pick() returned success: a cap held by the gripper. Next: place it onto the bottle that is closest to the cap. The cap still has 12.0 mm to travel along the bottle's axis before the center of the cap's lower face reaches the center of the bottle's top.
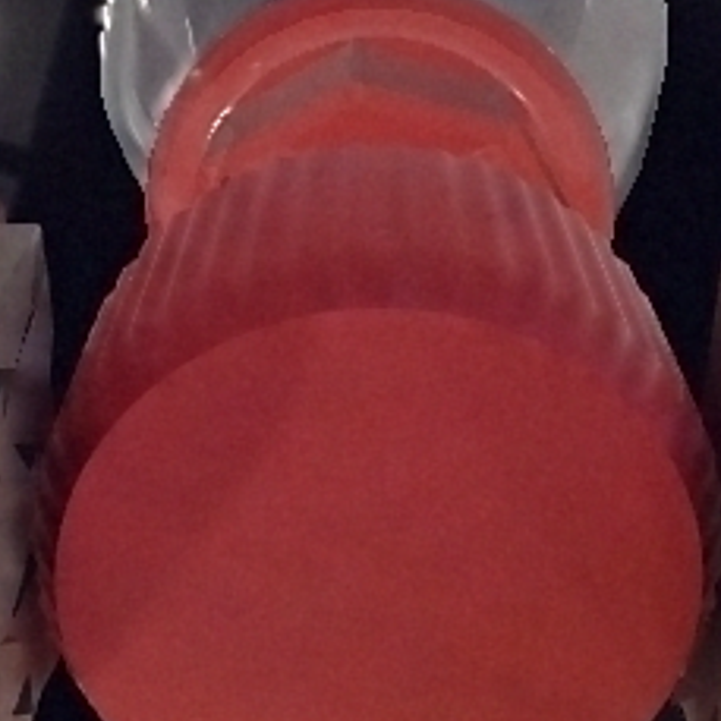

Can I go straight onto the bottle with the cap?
Not yet. Tilt the cap's rear end 3° nearer to the camera, pivoting on its leading end. Move the cap 3.1 mm nearer to the camera. Then guide it straight on.
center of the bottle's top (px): [377, 293]
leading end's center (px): [376, 430]
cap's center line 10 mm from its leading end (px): [378, 534]
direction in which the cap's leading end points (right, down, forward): [0.07, -0.44, 0.90]
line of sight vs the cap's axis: 28°
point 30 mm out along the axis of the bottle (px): [369, 554]
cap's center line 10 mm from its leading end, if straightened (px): [373, 525]
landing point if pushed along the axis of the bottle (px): [378, 343]
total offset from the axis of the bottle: 3.1 mm
